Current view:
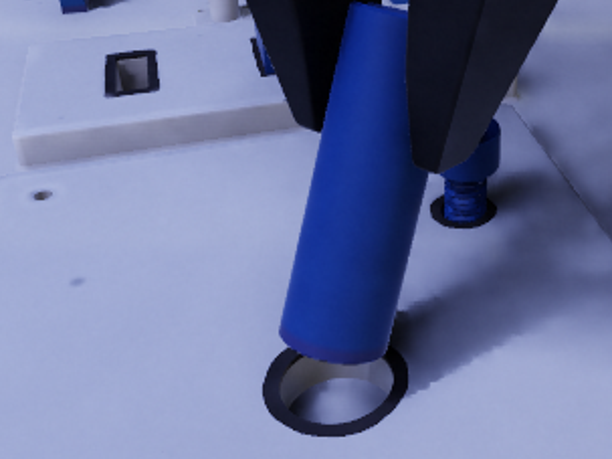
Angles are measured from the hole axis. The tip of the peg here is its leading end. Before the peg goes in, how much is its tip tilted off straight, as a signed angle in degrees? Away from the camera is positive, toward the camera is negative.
-19°

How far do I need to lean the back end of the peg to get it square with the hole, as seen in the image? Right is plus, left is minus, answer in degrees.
-16°

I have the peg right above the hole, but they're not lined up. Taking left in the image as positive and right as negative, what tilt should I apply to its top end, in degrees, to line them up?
16°

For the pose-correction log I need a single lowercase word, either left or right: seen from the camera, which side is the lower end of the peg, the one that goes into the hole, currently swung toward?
left
